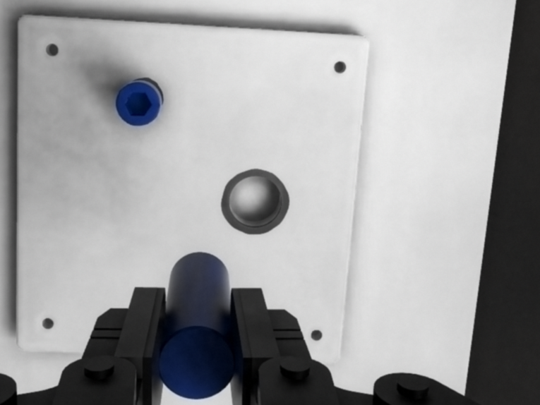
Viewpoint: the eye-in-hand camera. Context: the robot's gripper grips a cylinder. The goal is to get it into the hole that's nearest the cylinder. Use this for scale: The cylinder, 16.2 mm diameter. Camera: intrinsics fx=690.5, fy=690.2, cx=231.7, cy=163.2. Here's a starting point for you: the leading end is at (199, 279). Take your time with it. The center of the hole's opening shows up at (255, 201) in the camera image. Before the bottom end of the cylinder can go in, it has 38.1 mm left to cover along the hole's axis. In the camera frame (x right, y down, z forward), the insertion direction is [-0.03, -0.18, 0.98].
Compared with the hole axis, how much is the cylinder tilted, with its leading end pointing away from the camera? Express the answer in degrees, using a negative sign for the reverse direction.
0
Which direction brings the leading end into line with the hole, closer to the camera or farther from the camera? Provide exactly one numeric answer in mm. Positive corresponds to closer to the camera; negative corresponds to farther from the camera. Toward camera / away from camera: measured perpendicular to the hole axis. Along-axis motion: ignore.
11
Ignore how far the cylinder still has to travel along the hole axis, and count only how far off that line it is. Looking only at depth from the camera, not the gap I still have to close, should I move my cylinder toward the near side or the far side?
Toward the near side.
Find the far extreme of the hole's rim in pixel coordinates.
(257, 227)
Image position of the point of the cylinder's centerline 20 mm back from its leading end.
(198, 308)
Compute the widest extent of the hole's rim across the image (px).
53
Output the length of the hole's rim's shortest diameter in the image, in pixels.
51
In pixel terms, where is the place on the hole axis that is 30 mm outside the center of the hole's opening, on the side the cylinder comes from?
(262, 226)
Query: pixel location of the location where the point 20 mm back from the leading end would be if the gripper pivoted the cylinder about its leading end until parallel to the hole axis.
(198, 308)
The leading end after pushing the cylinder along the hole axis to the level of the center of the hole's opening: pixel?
(201, 239)
